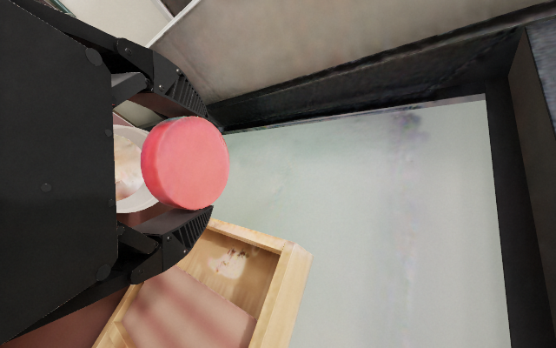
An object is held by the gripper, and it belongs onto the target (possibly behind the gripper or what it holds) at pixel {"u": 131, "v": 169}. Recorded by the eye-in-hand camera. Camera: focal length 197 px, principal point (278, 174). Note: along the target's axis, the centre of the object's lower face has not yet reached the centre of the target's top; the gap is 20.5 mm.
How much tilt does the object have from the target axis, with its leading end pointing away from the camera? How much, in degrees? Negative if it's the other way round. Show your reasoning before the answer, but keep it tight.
Leading end at (186, 163)
10 mm back along its center line: (195, 163)
If it were straight, that would be at (193, 163)
The difference has a component of 2.8 px farther from the camera
At about 1.2 px/mm, that's 2.8 / 1.2 = 2.3 mm
Its back end leans asin(2.3 / 10) = 13° that way, so its leading end points closer to the camera
=> -13
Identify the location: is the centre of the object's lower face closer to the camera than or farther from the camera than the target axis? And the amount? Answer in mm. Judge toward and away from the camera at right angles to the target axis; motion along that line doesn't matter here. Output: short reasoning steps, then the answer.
Leading end at (186, 163), target at (131, 169)
Gap along the axis ≈ 20.5 mm
Pushed straight on, it lands at (174, 163)
Its miss has a component of 43.1 px farther from the camera
Scale that way ≈ 1.36 px/mm
Offset = 43.1 / 1.36 = 31.7 mm
=> Farther, 31.7 mm
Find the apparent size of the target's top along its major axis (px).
105 px
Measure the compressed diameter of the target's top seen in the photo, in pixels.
87 px
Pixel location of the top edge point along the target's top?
(132, 126)
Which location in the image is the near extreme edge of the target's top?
(68, 168)
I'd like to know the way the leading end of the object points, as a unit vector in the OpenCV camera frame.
[-0.91, -0.02, 0.41]
